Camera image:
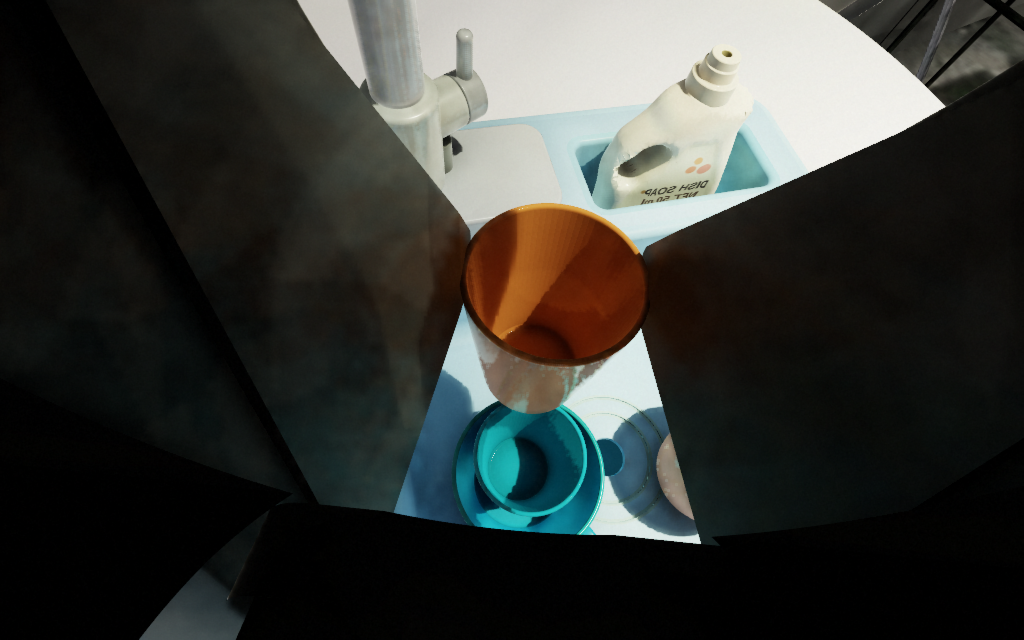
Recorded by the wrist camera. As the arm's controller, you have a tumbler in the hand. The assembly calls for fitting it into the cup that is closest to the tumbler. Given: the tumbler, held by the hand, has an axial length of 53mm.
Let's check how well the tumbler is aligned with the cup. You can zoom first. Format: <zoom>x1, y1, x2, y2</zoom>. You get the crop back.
<zoom>290, 180, 730, 620</zoom>
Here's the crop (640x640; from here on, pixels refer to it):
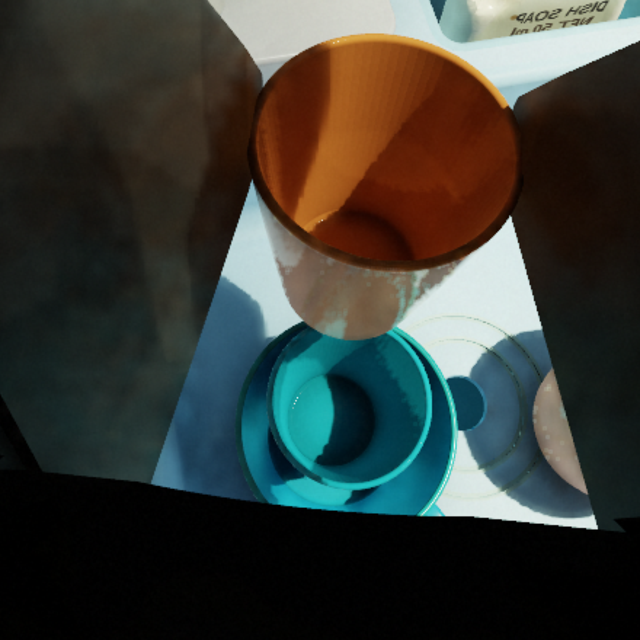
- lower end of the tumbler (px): x=350, y=273
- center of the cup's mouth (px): x=350, y=398
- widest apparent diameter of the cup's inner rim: 162 px
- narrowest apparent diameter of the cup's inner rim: 153 px
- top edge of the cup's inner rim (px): x=349, y=321
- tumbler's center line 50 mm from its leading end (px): x=384, y=148
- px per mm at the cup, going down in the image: 4.2
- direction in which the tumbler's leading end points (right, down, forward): [-0.07, 0.47, 0.88]
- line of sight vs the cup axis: 10.1 degrees
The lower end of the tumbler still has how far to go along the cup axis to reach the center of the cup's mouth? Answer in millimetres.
Unclear from nearly end-on: about 17 to 34 mm. A look from the side would help.
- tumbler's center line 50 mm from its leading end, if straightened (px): x=392, y=168
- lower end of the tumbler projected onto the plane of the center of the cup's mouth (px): x=336, y=308
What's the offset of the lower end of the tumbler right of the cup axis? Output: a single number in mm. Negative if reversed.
-3
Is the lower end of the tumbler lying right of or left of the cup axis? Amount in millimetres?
left, 3 mm
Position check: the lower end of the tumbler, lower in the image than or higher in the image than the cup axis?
higher
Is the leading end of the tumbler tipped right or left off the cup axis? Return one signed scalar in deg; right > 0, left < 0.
+1.1
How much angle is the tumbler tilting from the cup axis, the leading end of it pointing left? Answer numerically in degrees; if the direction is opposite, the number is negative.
-1.1
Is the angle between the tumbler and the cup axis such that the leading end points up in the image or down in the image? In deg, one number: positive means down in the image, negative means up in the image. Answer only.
+3.9
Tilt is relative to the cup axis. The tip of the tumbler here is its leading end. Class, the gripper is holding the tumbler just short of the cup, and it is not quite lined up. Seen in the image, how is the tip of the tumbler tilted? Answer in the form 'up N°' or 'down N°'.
down 3.9°
